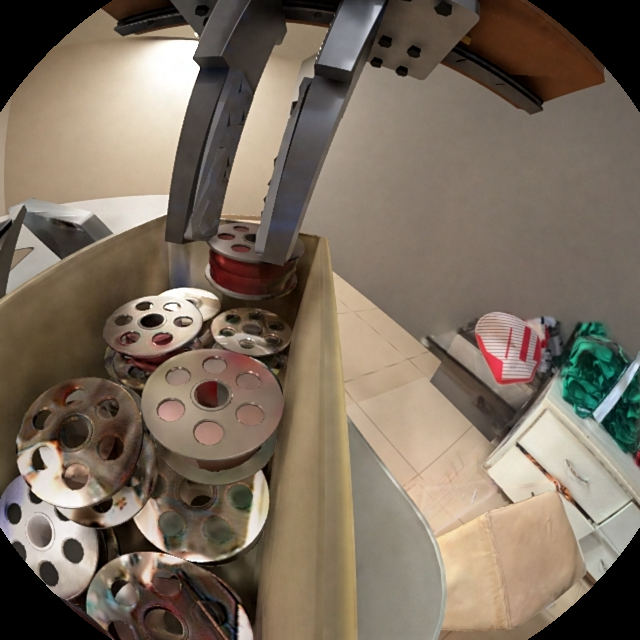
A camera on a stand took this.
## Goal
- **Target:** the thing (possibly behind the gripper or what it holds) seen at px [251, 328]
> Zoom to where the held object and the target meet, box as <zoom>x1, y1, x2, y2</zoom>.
<zoom>180, 150, 380, 350</zoom>
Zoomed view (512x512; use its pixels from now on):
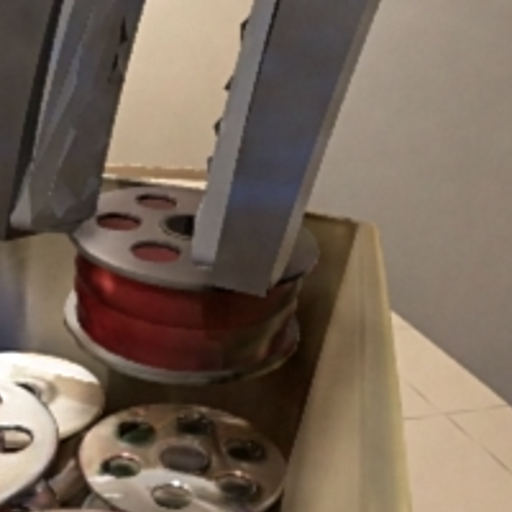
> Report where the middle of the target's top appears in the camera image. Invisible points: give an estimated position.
[183, 455]
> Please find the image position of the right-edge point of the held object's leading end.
[297, 332]
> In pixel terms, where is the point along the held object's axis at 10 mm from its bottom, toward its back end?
[193, 235]
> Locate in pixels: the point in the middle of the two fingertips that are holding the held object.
[134, 240]
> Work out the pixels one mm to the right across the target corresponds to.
8.1
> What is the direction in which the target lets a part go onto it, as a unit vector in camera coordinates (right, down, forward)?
[-0.22, 0.84, 0.50]
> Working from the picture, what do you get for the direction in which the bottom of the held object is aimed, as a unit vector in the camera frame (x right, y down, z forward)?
[-0.24, 0.77, 0.59]
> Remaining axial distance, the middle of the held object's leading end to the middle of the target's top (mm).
18 mm
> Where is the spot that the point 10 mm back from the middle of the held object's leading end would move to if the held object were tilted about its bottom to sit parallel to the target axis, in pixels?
[193, 232]
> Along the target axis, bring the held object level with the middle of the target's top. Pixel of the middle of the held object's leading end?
[169, 449]
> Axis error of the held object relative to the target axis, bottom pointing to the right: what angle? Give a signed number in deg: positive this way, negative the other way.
-0.5
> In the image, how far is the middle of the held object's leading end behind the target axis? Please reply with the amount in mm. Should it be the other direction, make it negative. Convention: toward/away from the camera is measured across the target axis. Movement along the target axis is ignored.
1
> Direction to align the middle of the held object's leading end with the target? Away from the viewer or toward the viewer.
Toward
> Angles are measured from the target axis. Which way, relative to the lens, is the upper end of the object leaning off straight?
Toward the lens
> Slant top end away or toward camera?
away
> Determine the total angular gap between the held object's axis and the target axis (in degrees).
6.4
